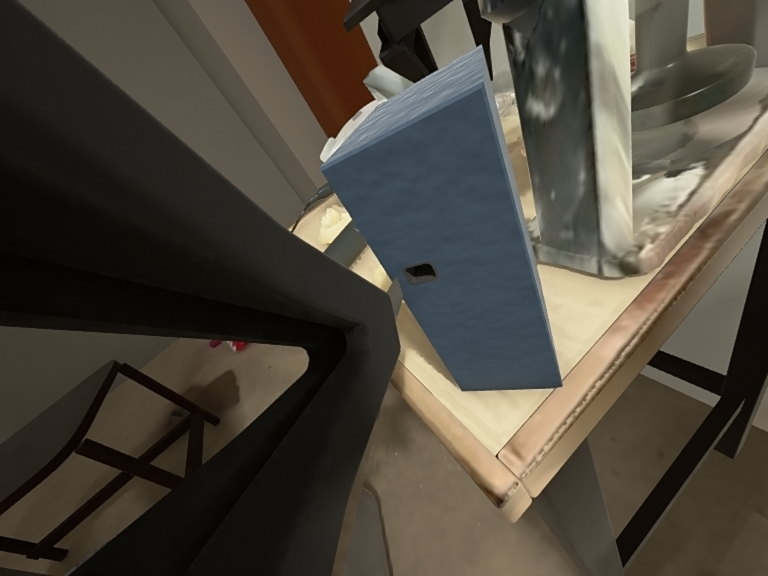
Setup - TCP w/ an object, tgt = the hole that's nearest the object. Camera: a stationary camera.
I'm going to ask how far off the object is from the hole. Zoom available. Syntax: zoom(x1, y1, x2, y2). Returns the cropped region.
zoom(340, 220, 460, 340)
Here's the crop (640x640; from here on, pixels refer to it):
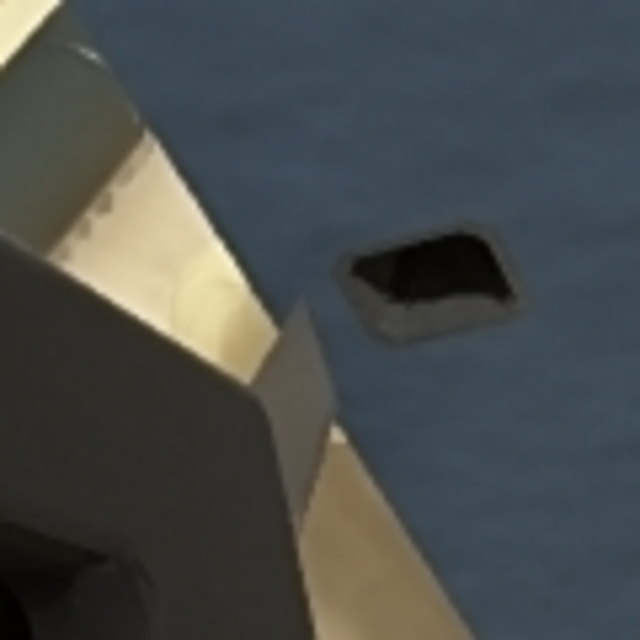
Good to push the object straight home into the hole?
Not yet. Swing the object's rear end 7° nearer to the camera, pivoting on its leading end. Shift the object 0.0062 m to the right and 0.0019 m nearer to the camera. Then slide it straight in.
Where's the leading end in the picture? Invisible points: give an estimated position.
(308, 296)
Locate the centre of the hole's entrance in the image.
(430, 286)
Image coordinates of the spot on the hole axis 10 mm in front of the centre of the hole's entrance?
(402, 421)
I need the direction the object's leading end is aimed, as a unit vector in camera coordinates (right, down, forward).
[0.23, -0.76, 0.60]
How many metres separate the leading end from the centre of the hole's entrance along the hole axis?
0.0009 m
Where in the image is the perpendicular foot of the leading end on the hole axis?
(428, 298)
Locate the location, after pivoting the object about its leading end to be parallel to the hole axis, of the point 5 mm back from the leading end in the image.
(289, 360)
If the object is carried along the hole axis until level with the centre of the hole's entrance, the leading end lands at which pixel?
(311, 284)
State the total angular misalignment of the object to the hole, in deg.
7°
